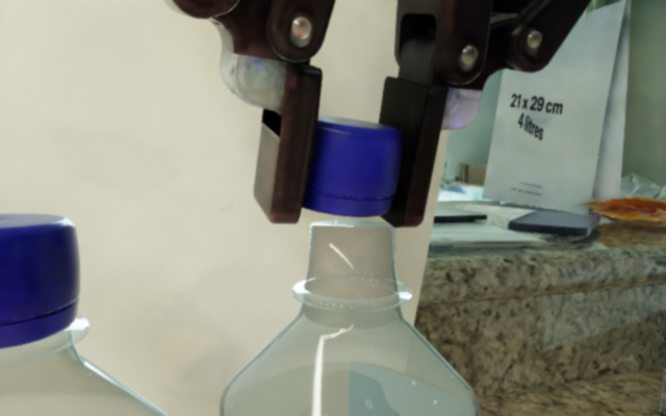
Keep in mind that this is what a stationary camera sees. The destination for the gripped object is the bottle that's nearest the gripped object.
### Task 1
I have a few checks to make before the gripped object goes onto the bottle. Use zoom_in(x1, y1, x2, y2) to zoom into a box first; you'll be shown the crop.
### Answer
zoom_in(240, 70, 450, 280)
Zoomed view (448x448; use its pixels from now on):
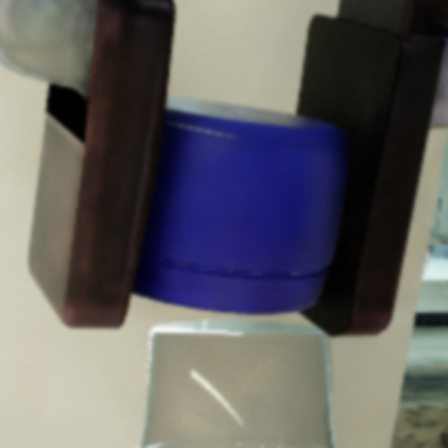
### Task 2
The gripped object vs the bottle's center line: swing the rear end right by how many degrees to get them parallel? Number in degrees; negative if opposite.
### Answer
-7
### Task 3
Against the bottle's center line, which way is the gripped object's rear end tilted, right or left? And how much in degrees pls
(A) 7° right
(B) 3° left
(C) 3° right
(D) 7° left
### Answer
A
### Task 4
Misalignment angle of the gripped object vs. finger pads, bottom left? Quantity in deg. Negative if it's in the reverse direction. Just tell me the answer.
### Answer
0
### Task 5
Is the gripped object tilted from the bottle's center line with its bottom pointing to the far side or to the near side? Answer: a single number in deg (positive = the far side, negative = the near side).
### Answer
8
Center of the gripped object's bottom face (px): (206, 283)
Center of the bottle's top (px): (241, 330)
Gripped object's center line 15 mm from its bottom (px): (223, 165)
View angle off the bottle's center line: 82°
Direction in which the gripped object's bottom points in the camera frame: [-0.14, 0.96, 0.24]
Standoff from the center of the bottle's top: 6.1 mm
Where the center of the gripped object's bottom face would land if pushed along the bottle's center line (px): (205, 331)
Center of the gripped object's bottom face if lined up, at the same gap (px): (242, 282)
